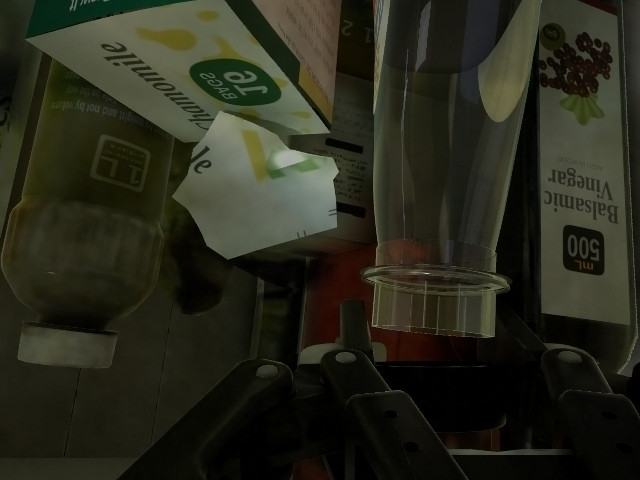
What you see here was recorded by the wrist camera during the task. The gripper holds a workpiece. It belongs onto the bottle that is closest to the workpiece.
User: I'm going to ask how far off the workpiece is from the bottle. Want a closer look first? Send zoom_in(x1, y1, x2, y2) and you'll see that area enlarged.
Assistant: zoom_in(290, 230, 540, 480)
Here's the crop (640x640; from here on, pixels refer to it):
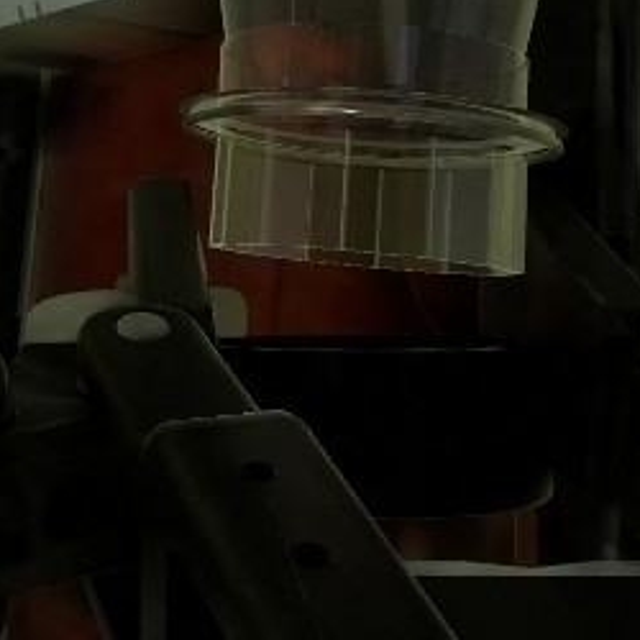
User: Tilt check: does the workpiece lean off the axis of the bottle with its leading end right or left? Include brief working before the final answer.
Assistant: Leading end at (359, 340)
10 mm back along its center line: (363, 432)
If it were straight, that would be at (354, 432)
The difference has a component of 8.8 px right
At about 9.23 px/mm, that's 8.8 / 9.23 = 1.0 mm
Its rear end leans asin(1.0 / 10) = 6° that way, so its leading end points left
=> Left
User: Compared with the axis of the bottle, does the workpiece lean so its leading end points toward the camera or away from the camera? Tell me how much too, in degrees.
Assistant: Toward, 2 degrees
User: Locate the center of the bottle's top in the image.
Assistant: (359, 259)
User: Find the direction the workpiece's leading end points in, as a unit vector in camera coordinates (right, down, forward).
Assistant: [0.00, -0.98, 0.19]
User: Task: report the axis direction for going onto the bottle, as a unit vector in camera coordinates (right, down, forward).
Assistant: [0.10, -0.97, 0.20]
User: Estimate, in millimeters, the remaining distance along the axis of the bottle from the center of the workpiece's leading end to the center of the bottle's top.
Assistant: 8.9 mm
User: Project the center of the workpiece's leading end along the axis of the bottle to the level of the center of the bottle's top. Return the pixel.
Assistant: (364, 260)
